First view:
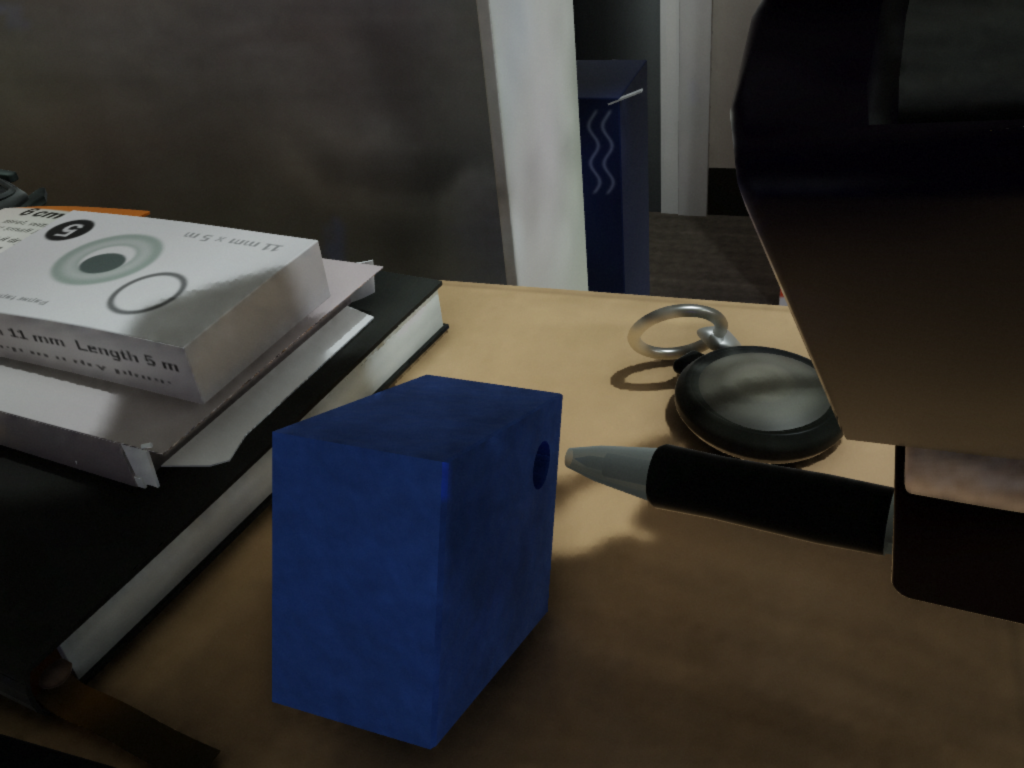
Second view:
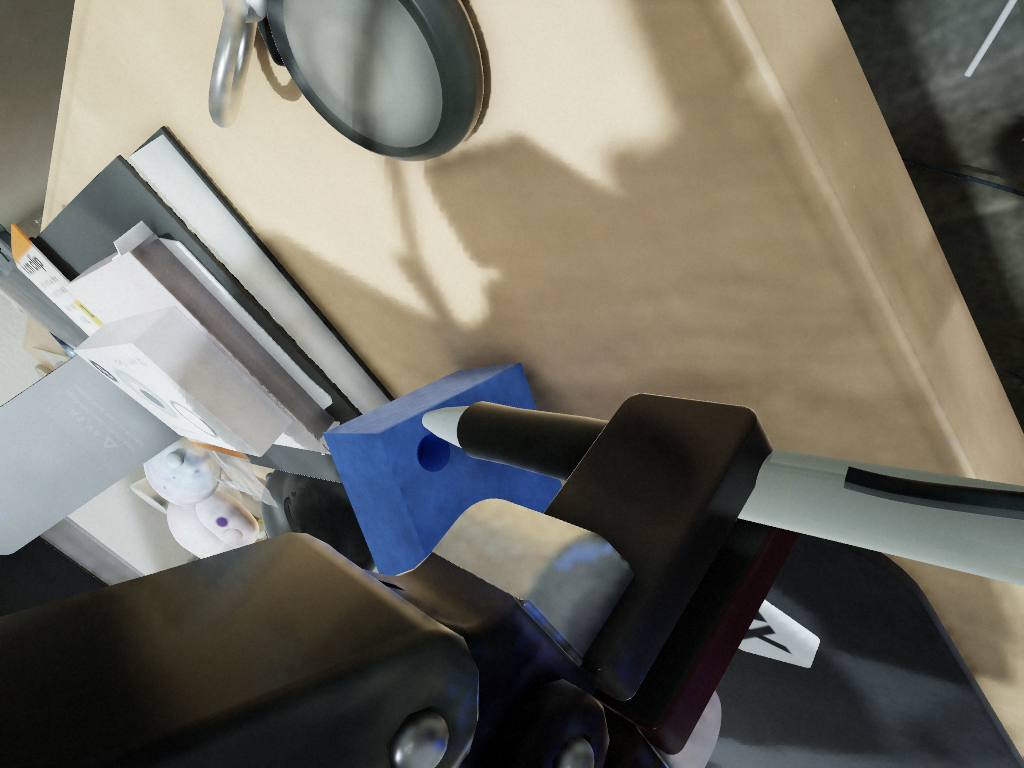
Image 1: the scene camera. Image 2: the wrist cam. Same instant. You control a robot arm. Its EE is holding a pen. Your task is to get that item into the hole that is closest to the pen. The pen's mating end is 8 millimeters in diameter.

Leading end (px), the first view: (568, 457)
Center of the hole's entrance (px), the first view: (541, 465)
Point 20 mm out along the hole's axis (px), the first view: (652, 484)
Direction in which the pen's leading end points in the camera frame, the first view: [-0.87, -0.14, 0.47]
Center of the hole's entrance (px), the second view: (434, 452)
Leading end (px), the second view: (428, 420)
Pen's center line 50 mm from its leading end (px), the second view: (604, 453)
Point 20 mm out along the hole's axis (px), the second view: (488, 455)
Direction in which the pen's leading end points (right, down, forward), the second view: [-0.66, -0.07, 0.75]
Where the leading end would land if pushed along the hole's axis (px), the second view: (422, 420)
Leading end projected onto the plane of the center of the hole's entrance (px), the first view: (555, 455)
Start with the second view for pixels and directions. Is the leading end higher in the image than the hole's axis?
Yes
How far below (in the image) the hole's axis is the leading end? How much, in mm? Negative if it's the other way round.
-7
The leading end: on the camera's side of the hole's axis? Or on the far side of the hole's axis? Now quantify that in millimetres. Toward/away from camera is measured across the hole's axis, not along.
Camera's side, 3 mm
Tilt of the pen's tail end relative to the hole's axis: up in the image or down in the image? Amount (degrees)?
Down, 7.0 deg
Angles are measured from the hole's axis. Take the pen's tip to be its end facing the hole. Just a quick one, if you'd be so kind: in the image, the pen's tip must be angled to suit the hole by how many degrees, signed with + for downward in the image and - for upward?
+7.0°
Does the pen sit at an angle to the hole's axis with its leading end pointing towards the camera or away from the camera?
Towards
